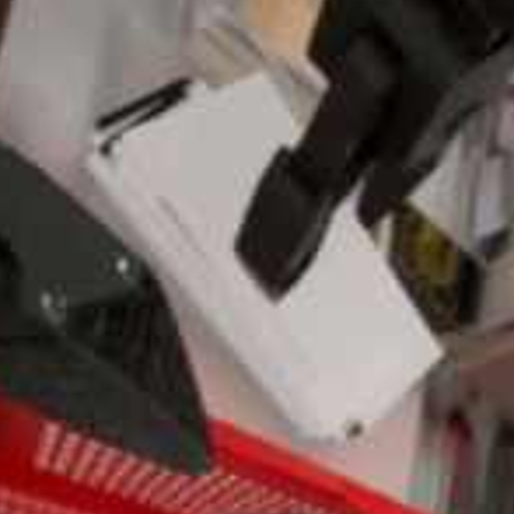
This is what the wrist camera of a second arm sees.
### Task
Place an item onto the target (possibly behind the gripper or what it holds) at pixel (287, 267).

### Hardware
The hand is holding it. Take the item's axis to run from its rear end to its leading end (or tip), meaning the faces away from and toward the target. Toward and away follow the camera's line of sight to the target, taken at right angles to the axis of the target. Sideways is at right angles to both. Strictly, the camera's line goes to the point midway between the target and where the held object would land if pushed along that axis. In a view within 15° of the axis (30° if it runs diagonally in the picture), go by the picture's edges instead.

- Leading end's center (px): (316, 259)
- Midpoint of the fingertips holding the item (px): (309, 273)
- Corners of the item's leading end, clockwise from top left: (145, 131), (261, 70), (442, 354), (365, 431)
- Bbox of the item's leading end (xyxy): [145, 70, 442, 431]
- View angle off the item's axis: 40.8°
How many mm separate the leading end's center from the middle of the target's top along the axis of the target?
Hard to tell from this far: roughly 0 to 33 mm. A closer look would help.
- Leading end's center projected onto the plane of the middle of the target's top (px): (297, 273)
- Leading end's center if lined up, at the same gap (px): (306, 252)
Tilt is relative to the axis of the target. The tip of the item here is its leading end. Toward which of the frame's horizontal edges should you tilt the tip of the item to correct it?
Toward the top edge
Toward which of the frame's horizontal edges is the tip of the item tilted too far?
Toward the bottom edge
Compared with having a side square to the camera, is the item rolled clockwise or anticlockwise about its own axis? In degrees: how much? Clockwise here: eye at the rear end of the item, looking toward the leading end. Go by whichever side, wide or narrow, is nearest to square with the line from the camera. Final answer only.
2.4° clockwise
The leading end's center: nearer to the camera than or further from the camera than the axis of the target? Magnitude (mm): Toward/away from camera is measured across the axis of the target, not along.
Unclear from this view: probably between 5.0 mm nearer and 8.0 mm further. I'd look again from closer, or from another side.
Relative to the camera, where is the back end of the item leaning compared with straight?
Toward the camera
